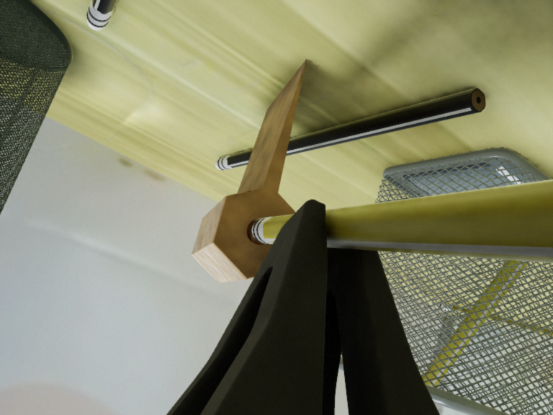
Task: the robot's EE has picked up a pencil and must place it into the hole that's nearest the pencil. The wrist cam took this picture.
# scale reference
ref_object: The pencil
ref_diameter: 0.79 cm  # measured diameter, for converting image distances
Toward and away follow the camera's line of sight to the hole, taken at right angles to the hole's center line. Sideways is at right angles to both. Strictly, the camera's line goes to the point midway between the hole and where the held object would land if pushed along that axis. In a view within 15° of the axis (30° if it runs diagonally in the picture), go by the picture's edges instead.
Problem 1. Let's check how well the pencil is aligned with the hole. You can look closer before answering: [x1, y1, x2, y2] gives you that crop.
[200, 200, 300, 300]
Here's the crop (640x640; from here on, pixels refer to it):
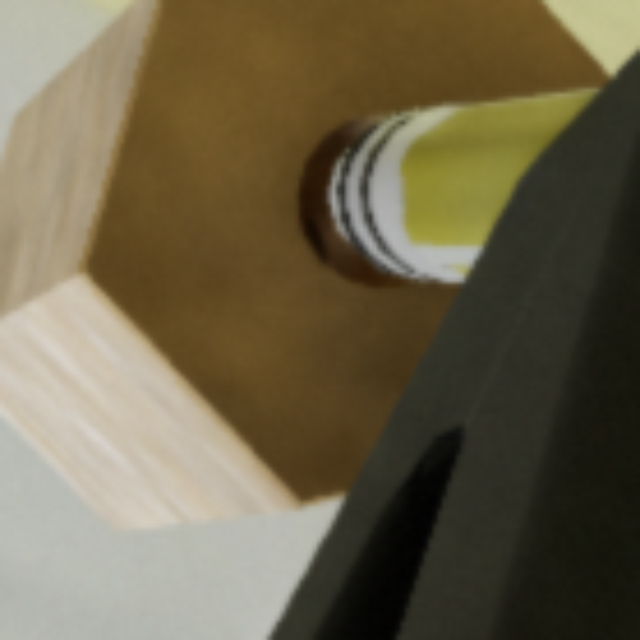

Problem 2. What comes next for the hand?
Swing the pencil's tail end 5 deg toward the top of the picture and 4 deg to the far side, pivoting on its leading end. Then slide it straight in.

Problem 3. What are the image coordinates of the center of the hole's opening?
(382, 201)

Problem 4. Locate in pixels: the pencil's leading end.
(393, 195)

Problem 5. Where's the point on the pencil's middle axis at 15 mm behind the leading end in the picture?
(468, 192)

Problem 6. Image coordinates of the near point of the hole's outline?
(305, 237)

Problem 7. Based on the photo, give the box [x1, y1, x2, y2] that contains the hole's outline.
[297, 114, 466, 289]

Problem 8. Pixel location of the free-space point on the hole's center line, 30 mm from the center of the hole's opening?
(565, 117)

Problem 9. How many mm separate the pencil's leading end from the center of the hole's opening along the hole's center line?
2.1 mm

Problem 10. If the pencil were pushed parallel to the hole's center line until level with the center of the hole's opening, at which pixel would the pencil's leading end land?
(382, 200)

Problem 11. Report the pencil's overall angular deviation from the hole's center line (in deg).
7 deg
